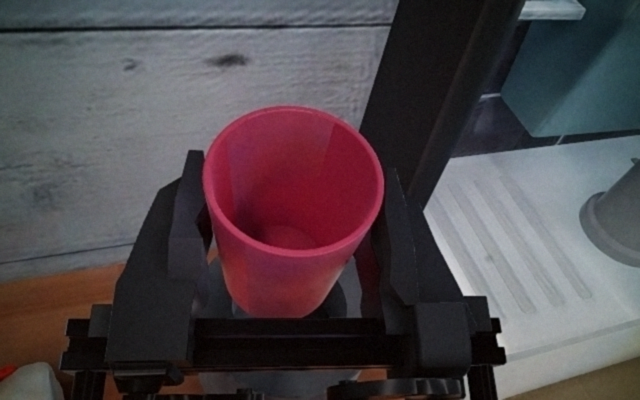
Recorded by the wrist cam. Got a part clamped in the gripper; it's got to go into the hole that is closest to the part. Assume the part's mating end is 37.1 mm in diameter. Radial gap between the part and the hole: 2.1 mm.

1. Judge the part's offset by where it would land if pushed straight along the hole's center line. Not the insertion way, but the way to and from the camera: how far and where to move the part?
3.8 mm farther from the camera

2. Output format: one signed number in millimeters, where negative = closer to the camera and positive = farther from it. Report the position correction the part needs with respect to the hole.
3.8

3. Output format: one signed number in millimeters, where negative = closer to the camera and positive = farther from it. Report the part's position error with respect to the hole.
-3.8

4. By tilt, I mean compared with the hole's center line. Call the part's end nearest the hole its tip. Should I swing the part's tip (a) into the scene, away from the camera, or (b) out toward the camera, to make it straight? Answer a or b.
b

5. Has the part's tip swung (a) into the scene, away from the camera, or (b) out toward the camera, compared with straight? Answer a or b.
a

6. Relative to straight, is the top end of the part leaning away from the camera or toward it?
It leans 8 degrees toward the camera.

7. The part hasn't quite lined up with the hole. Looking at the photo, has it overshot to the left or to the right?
It has overshot to the left.

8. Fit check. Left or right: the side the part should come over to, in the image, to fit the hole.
Right

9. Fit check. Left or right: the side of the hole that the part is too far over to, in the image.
Left
